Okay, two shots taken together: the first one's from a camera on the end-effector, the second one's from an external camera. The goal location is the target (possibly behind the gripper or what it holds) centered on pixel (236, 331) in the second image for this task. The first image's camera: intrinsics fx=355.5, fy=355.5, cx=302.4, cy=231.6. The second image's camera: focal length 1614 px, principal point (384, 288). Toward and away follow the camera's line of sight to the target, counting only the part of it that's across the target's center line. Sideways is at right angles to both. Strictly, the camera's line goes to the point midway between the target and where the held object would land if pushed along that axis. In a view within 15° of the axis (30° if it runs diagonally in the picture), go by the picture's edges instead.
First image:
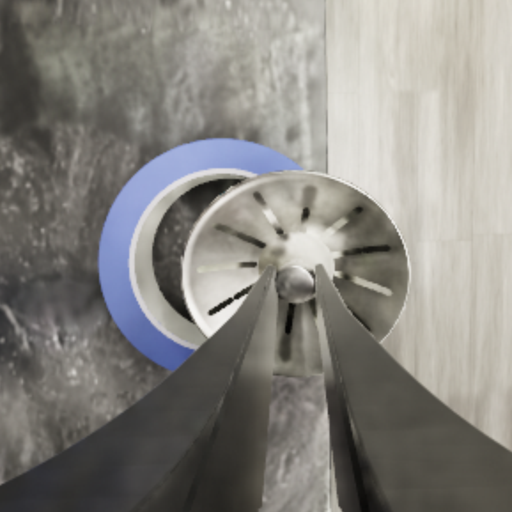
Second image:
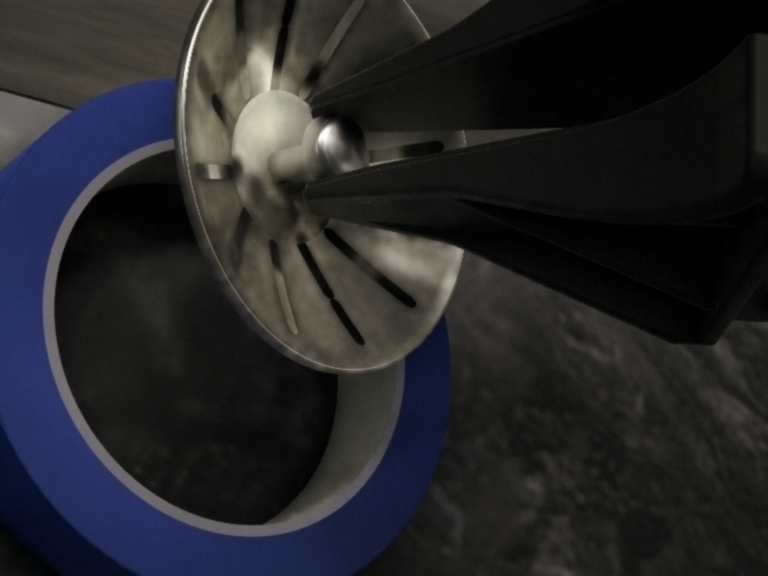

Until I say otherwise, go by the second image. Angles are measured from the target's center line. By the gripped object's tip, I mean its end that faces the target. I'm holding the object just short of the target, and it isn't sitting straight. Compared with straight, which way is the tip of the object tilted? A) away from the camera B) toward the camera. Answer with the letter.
B
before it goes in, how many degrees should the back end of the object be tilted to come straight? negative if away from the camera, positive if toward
+10.2°
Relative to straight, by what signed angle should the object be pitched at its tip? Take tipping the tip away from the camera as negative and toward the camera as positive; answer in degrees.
-10.2°
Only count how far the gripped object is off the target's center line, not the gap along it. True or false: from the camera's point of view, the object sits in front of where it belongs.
False
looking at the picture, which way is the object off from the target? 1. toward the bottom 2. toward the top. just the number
2
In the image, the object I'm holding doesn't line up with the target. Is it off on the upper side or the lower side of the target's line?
upper
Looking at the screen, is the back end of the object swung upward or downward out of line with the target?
downward
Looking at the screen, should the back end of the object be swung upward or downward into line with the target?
upward
